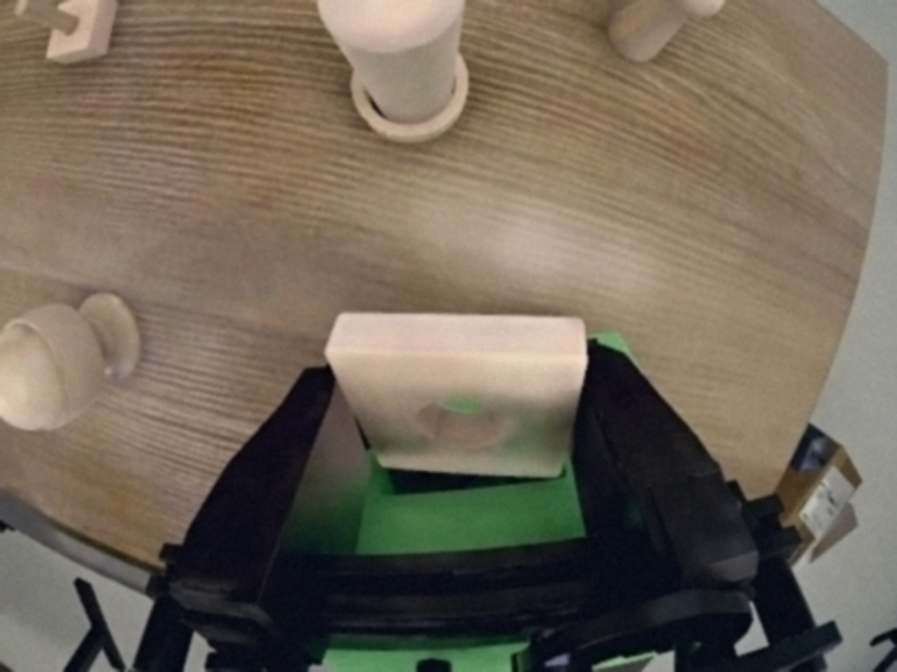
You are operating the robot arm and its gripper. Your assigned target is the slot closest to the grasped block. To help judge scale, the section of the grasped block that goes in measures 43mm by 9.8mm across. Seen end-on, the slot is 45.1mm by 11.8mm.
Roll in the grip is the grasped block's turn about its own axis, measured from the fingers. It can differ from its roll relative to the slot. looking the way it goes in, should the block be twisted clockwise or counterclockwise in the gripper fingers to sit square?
counterclockwise
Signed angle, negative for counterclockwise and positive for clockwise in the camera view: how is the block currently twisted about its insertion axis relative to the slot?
10.4°
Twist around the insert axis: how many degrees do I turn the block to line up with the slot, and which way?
10.4°, counterclockwise
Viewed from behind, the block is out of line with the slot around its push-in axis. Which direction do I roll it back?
Counterclockwise
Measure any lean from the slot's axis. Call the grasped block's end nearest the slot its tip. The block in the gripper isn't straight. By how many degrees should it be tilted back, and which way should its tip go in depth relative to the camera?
15.7°, tip toward the camera
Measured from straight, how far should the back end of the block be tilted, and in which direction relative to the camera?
15.7°, away from the camera
